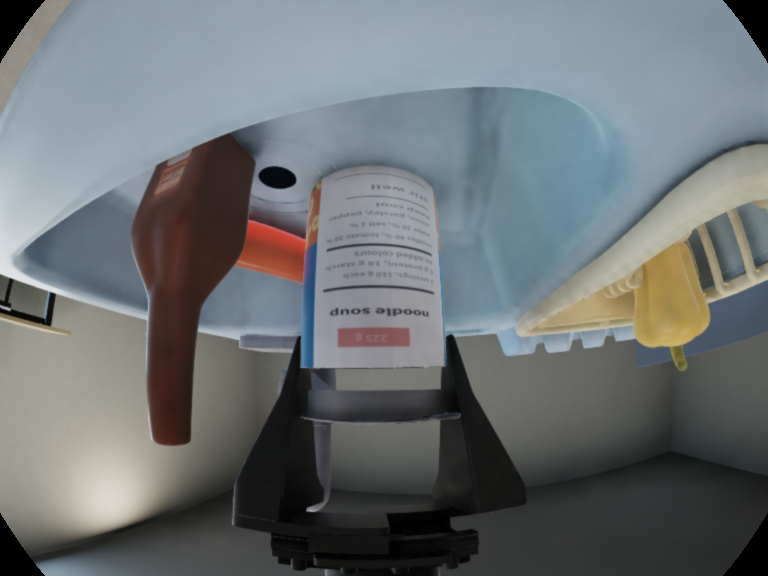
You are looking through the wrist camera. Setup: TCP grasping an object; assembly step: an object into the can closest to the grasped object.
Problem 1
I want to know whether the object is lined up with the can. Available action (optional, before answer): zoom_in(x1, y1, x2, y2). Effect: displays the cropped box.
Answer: zoom_in(280, 280, 570, 570)
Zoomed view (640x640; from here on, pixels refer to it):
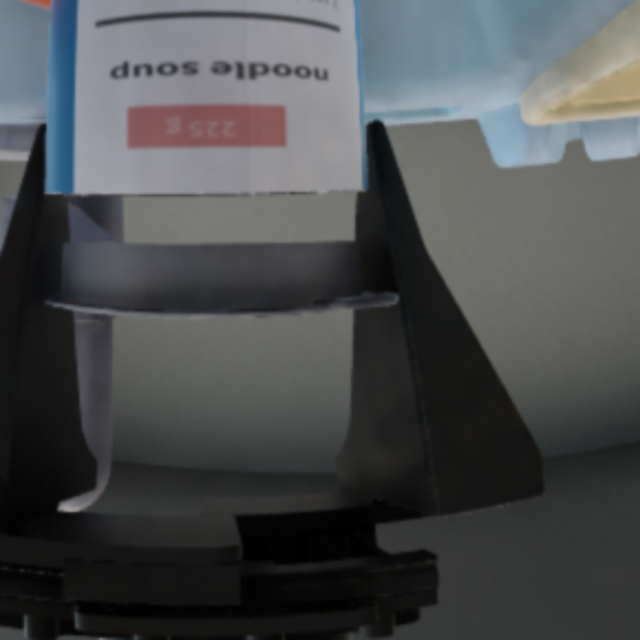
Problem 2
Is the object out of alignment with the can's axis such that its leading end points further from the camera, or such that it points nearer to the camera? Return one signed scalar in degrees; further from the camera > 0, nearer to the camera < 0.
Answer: +5
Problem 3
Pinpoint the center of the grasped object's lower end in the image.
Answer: [211, 246]
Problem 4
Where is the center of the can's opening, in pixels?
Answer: [206, 195]
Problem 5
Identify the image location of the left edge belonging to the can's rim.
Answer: [53, 193]
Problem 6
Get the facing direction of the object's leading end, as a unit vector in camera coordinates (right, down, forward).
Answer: [-0.02, -0.94, 0.35]
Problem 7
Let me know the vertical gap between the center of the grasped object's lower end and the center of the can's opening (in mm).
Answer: 10.4 mm
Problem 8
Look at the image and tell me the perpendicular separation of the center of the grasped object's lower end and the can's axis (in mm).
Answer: 5.1 mm
